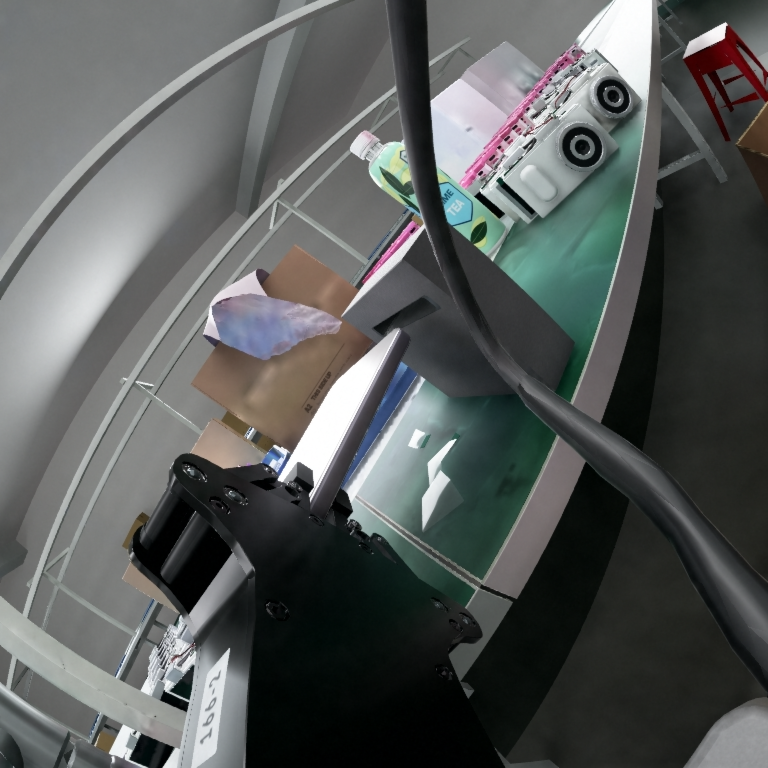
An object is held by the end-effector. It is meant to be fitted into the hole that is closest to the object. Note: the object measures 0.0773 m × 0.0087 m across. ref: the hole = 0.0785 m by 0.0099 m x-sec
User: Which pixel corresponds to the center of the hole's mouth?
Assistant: x=400, y=319
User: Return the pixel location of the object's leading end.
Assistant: x=370, y=360
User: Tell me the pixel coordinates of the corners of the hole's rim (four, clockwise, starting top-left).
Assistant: x=372, y=328, x=422, y=296, x=438, y=309, x=384, y=336
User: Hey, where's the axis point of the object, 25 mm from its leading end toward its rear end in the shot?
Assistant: x=352, y=392
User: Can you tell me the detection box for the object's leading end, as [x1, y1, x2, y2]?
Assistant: [339, 327, 409, 385]
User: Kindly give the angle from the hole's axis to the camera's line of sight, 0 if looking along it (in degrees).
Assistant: 67
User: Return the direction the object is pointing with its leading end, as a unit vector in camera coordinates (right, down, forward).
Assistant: [0.35, -0.71, 0.61]
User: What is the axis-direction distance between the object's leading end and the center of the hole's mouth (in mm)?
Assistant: 29.3
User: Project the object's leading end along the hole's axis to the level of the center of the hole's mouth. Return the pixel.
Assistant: x=396, y=319
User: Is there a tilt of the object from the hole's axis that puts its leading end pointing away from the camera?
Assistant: yes
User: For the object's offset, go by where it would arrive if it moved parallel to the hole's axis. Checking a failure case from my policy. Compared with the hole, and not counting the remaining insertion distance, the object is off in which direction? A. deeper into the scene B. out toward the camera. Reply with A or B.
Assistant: A
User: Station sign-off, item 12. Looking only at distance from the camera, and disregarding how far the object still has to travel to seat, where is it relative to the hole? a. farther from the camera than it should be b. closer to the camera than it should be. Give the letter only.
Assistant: a
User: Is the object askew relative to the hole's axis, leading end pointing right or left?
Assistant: left
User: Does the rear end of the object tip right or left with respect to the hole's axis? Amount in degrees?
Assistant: 3 degrees right
